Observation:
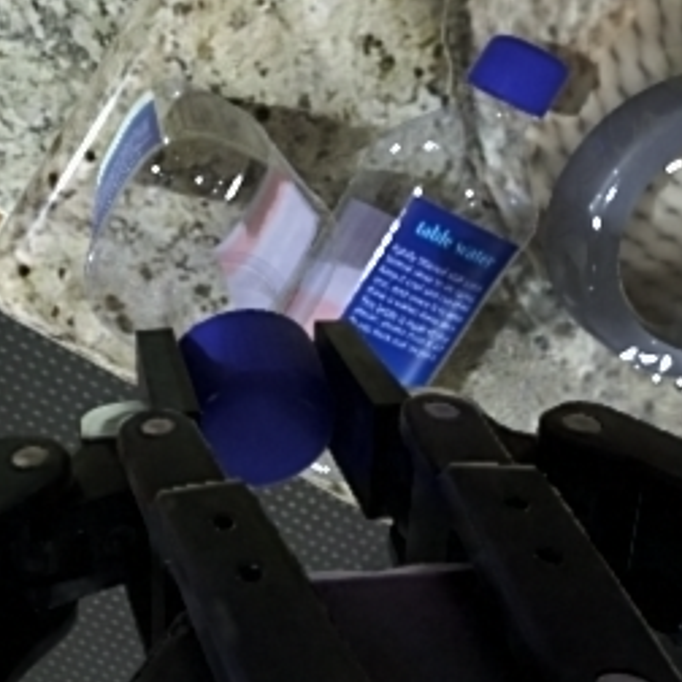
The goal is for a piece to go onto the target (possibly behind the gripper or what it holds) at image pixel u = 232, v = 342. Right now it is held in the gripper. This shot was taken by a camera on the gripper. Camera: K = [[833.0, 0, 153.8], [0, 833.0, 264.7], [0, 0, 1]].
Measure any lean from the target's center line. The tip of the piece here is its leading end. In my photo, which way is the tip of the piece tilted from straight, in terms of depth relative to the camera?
Toward the camera

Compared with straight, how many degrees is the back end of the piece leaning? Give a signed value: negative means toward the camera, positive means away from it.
+14°
